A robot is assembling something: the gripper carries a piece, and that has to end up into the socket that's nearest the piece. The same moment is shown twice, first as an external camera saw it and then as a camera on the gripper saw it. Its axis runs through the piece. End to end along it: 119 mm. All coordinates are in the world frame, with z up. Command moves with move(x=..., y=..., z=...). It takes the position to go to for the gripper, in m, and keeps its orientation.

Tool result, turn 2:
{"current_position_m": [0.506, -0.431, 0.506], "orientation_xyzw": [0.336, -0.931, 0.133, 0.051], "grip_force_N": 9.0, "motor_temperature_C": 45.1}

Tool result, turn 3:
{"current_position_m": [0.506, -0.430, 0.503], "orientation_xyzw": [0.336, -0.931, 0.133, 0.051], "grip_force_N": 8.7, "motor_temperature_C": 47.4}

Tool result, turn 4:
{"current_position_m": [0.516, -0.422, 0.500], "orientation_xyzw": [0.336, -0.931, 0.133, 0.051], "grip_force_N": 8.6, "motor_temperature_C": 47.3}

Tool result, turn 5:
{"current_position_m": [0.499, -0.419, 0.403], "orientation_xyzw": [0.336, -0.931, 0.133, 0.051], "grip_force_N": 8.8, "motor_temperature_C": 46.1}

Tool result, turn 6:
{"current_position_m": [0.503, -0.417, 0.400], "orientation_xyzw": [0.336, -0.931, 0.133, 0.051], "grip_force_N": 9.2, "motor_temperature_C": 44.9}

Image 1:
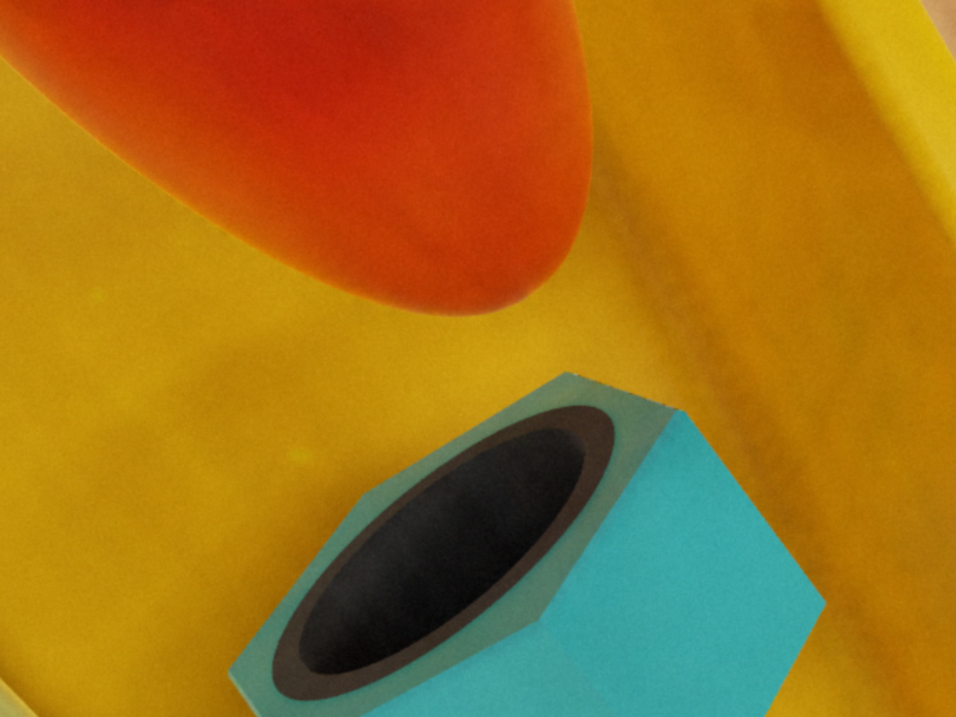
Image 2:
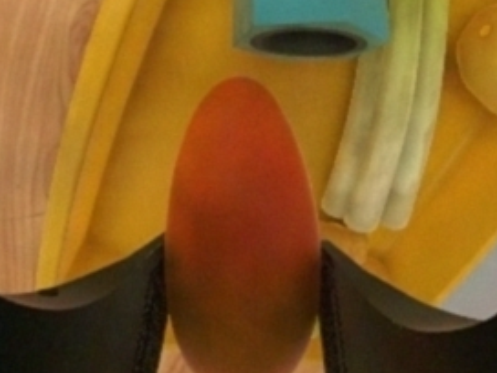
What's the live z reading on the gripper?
0.400 m

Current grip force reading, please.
9.2 N
